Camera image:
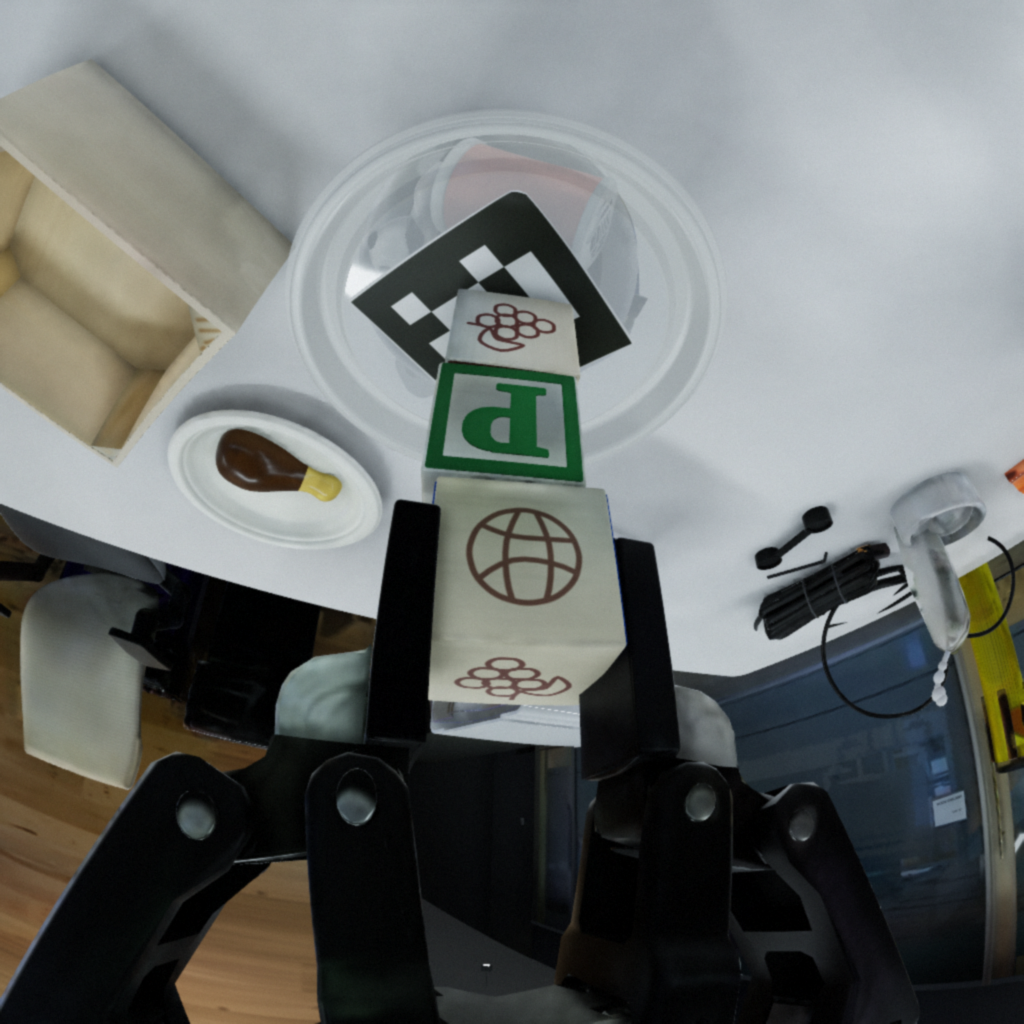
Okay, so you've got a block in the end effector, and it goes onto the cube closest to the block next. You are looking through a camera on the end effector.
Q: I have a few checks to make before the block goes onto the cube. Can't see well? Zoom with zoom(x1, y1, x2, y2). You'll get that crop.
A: zoom(330, 370, 720, 760)
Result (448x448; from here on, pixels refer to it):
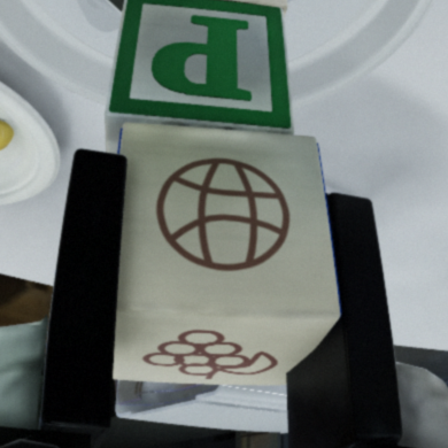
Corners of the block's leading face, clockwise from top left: [121, 119], [318, 134], [278, 236], [122, 226]
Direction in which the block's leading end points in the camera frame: [0.00, -0.78, 0.62]
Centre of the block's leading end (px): [210, 186]
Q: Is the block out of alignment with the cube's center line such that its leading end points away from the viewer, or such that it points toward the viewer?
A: Away
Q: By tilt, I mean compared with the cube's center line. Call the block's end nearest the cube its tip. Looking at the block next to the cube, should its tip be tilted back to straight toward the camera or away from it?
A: Its tip should be tilted back toward the camera.
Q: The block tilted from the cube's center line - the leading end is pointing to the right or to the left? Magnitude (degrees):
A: 1 degree left
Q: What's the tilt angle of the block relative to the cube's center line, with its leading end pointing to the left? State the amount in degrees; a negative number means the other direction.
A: +1
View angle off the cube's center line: 58 degrees
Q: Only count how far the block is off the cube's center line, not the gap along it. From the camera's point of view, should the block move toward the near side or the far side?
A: Toward the far side.
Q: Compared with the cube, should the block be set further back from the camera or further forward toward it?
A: Further back
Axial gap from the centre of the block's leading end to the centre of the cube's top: 3.3 mm
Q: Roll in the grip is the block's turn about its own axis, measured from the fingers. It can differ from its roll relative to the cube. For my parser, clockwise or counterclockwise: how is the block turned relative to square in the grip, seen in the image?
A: counterclockwise
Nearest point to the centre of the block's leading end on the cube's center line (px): [190, 190]
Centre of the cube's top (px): [191, 174]
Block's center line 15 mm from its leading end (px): [210, 265]
